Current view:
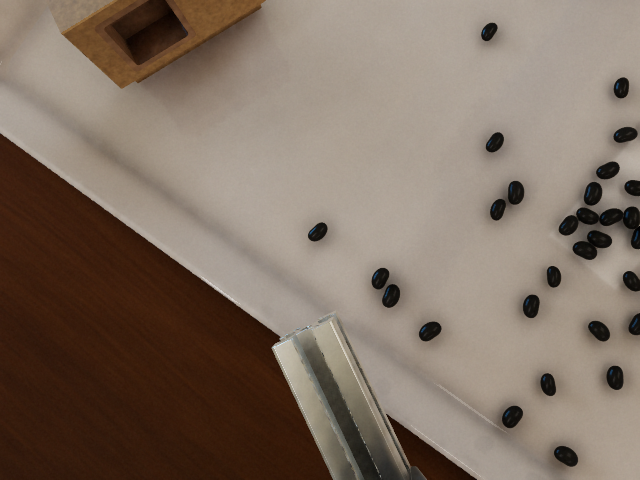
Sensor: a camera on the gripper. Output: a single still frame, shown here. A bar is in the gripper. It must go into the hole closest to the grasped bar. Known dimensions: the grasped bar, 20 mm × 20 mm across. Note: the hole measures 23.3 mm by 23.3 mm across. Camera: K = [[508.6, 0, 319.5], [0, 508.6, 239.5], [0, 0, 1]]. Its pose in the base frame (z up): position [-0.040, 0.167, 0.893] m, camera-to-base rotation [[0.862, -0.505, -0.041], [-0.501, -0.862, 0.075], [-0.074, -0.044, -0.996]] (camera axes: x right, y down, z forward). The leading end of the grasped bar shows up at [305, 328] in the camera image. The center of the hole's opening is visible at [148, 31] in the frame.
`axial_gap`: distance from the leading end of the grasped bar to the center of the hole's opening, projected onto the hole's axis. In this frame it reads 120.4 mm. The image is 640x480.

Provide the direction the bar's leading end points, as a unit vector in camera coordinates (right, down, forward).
[-0.43, -0.90, 0.03]

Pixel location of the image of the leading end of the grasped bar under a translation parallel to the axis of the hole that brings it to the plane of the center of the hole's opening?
[156, 45]

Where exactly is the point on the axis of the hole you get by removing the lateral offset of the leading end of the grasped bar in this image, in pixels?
[303, 324]

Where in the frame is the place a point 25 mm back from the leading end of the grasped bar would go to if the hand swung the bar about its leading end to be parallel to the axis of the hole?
[344, 402]

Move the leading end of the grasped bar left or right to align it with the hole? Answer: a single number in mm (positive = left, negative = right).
0

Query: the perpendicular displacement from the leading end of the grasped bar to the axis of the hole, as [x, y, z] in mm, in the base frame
[1.0, 1.6, 7.5]

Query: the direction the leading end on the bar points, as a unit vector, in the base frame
[0.08, 1.00, 0.04]

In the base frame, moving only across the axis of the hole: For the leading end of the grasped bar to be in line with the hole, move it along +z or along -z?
+z

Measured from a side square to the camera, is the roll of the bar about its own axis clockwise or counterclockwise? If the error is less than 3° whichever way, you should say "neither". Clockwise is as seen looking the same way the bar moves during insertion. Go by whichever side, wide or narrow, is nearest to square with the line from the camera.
counterclockwise

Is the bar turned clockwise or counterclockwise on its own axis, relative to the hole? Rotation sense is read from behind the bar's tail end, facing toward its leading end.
counterclockwise

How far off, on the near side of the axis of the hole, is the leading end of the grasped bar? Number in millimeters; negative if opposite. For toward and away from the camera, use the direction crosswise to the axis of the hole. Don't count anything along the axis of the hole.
-8

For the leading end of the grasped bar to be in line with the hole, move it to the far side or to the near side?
near side

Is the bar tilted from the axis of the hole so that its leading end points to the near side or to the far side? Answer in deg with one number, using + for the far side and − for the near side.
-15

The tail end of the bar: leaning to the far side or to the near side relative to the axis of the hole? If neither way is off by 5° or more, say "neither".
far side
